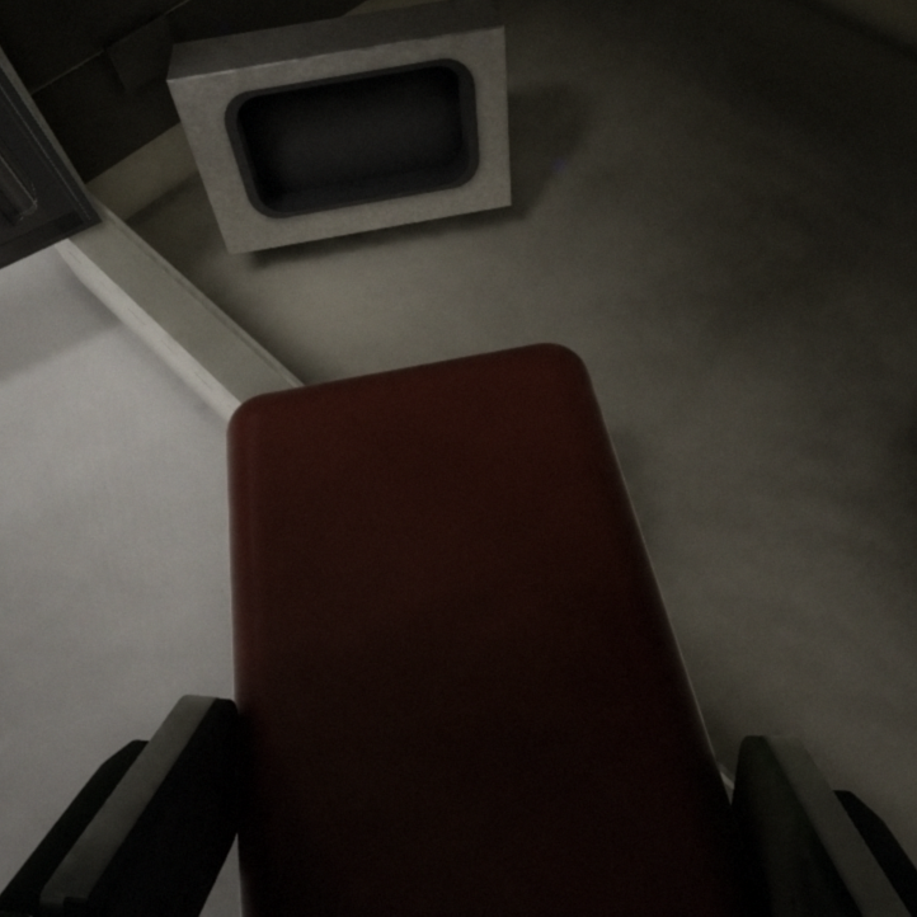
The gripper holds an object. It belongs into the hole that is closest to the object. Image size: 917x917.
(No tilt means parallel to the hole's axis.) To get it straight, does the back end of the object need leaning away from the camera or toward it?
Toward the camera
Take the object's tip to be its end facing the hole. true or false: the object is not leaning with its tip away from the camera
true
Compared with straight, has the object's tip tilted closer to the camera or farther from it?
Closer to the camera.
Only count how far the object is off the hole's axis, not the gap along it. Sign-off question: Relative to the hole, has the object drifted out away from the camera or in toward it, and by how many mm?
In toward the camera, 4.5 mm
